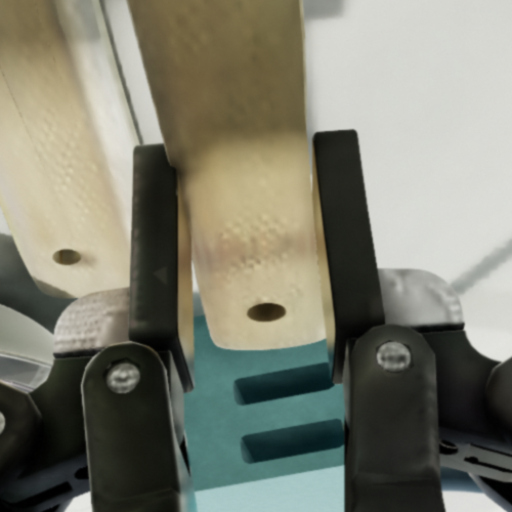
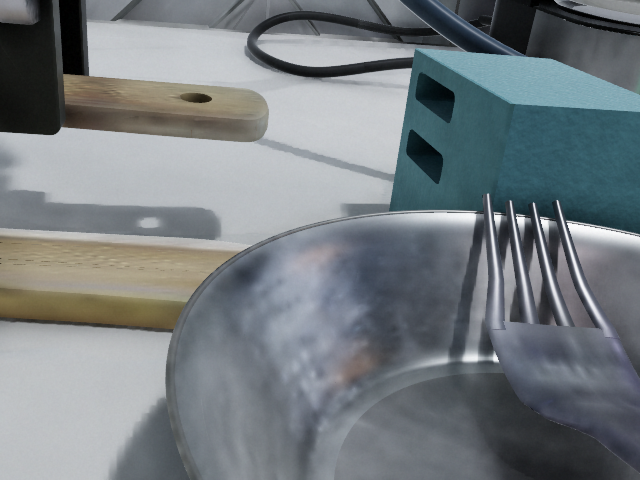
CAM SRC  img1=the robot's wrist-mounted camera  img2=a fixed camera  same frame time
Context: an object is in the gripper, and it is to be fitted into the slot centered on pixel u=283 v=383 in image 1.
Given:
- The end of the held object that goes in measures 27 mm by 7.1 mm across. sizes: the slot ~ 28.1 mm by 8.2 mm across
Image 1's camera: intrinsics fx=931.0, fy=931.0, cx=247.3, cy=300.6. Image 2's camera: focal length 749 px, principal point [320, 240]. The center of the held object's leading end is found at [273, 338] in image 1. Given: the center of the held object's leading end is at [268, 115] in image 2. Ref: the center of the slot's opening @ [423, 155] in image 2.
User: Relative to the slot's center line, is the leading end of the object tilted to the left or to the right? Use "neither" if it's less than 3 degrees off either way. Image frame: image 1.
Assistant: Left
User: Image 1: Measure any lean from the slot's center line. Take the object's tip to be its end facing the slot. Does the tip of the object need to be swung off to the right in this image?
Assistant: Yes.
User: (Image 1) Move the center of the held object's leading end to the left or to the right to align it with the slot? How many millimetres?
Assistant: 2 mm left
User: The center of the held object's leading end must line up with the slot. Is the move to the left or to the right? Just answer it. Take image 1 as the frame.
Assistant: Left
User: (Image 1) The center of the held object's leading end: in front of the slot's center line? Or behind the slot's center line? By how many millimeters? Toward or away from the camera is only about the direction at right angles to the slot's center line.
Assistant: 9 mm in front
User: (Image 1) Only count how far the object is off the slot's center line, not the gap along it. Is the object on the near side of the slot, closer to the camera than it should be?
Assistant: Yes
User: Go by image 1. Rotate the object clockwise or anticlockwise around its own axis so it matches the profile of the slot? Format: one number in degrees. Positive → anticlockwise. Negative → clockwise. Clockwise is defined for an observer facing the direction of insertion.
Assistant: 4
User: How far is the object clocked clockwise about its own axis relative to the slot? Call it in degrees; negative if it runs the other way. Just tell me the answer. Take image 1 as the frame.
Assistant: 4
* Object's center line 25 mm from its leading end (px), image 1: [265, 283]
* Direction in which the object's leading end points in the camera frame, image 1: [0.09, 0.48, 0.87]
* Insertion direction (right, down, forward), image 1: [0.18, 0.46, 0.87]
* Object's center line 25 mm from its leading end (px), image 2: [172, 108]
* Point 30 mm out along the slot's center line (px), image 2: [319, 150]
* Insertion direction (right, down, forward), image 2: [0.97, 0.01, 0.24]
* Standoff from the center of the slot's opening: 44 mm
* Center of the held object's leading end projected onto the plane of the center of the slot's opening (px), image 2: [424, 124]
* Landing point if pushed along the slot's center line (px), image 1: [299, 409]
